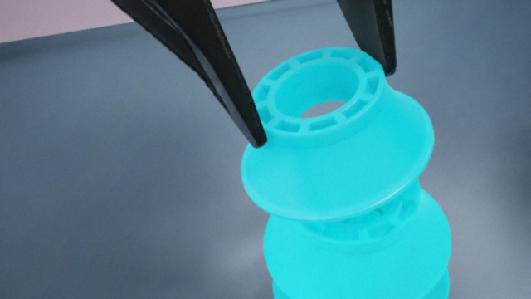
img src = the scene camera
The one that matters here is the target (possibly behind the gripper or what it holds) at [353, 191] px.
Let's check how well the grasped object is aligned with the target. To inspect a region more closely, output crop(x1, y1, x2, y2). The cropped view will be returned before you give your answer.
crop(250, 10, 530, 290)
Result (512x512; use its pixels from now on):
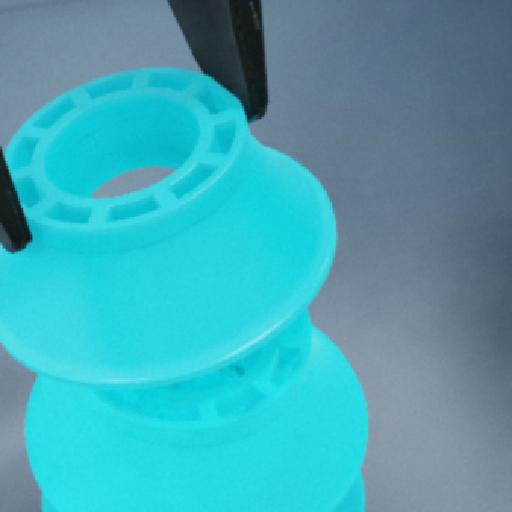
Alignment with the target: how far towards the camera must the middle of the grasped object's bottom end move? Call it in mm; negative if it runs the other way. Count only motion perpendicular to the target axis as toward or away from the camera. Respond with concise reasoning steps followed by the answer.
Bottom at (156, 257), target at (188, 331)
Gap along the axis ≈ 7.2 mm
Pushed straight on, it lands at (158, 284)
Its miss has a component of 48.4 px further from the camera
Scale that way ≈ 4.28 px/mm
Offset = 48.4 / 4.28 = 11.3 mm
Answer: 11.3
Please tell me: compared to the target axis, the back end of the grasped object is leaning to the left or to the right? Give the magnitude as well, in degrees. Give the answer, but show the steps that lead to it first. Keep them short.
Bottom at (156, 257)
20 mm back along its center line: (128, 170)
If it were straight, that would be at (150, 174)
The difference has a component of 21.6 px to the left
At about 6.01 px/mm, that's 21.6 / 6.01 = 3.6 mm
Its back end leans asin(3.6 / 20) = 10° that way, so its bottom points to the right
Answer: left, 10 deg
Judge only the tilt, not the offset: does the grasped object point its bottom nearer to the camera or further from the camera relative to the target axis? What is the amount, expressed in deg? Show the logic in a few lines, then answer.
Bottom at (156, 257)
20 mm back along its center line: (128, 170)
If it were straight, that would be at (150, 174)
The difference has a component of 8.2 px further from the camera
At about 4.15 px/mm, that's 8.2 / 4.15 = 2.0 mm
Its back end leans asin(2.0 / 20) = 6° that way, so its bottom points nearer to the camera
Answer: nearer, 6 deg
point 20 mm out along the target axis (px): (183, 252)
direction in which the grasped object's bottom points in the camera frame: [0.29, 0.73, 0.62]
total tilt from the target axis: 12 deg
